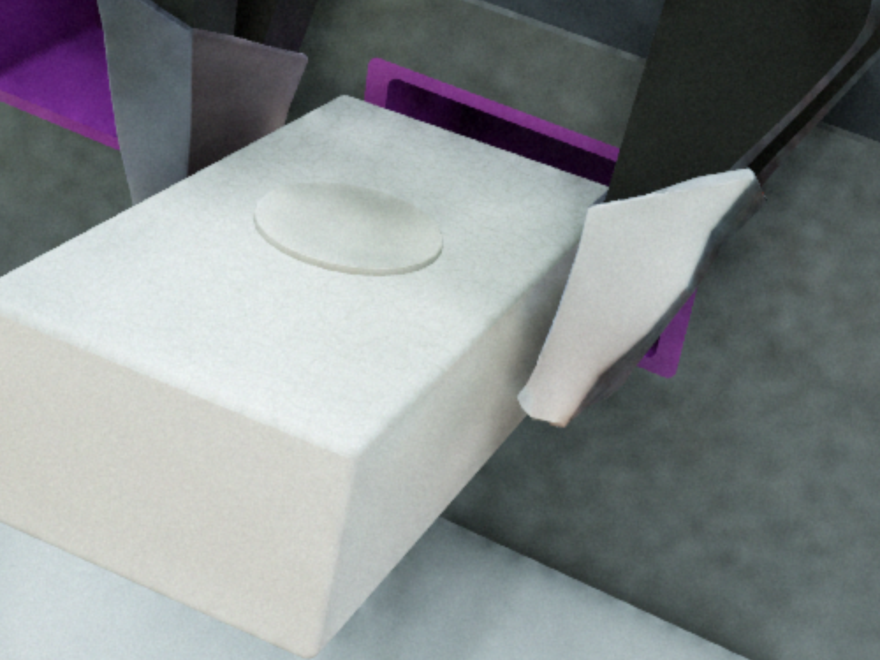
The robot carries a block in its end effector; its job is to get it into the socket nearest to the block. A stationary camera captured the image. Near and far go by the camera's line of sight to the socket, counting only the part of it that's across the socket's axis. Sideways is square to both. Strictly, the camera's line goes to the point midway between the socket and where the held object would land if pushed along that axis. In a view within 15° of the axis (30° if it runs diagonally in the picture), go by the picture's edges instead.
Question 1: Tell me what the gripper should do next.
Swing the block's rear end 2° toward the bottom of the picture and 10° further from the camera, pivoting on its leading end. Move the block 4.9 mm toward the bottom of the picture and 2.2 mm nearer to the camera. Then slide it straight in.
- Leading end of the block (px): (464,220)
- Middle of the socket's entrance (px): (522,218)
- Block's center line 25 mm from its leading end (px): (375,290)
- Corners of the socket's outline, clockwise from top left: (389,75), (694,191), (654,360), (368,242)
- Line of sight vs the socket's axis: 38°
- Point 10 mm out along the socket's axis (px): (486,254)
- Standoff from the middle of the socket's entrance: 5.8 mm
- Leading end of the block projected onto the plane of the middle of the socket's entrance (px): (485,200)
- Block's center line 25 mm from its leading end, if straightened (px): (360,317)
